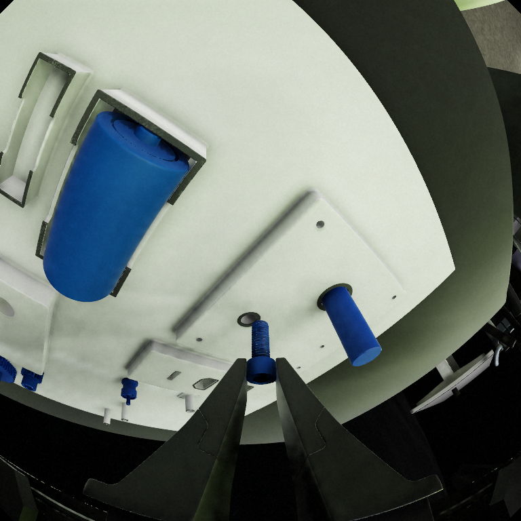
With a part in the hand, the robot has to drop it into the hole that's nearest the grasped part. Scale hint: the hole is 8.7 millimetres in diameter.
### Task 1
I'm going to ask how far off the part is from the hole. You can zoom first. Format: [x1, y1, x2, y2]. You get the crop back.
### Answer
[200, 250, 320, 370]
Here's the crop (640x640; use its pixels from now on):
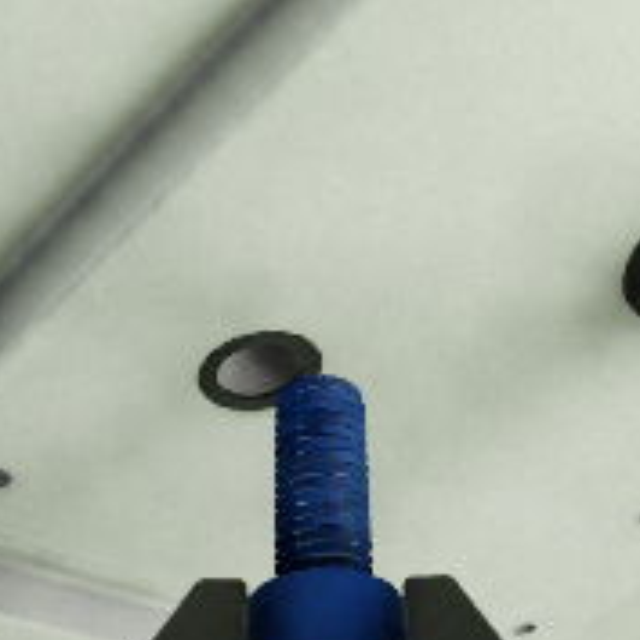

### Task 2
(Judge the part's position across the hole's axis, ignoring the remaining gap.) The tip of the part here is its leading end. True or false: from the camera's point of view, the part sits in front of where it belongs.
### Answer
True

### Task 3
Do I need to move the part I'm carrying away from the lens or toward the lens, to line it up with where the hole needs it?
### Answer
I need to move it away from the lens.

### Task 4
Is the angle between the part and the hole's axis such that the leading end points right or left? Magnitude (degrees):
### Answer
right, 10 deg

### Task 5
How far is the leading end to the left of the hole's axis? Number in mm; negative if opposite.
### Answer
-4.9

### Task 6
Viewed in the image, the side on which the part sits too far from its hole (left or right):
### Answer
Right
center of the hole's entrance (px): (260, 372)
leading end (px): (320, 402)
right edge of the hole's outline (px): (303, 362)
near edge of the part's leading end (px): (314, 375)
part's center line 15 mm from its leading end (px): (323, 546)
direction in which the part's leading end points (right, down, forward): [-0.02, -0.63, 0.78]
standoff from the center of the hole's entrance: 11.3 mm
